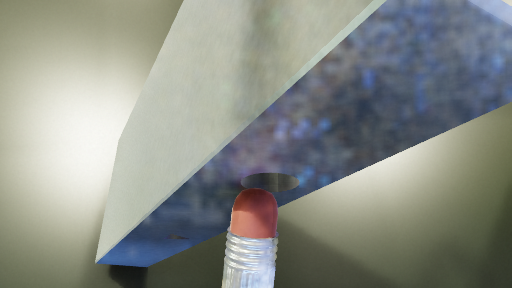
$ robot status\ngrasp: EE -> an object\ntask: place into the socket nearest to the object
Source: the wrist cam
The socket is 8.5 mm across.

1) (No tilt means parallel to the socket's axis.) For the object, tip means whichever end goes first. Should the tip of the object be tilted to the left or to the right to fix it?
The tip should be tilted to the left.

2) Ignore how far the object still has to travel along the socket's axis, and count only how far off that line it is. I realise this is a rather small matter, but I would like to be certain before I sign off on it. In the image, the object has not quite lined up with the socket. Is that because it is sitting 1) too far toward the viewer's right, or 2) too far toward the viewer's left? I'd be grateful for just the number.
2

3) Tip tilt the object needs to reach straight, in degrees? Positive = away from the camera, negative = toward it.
+27°
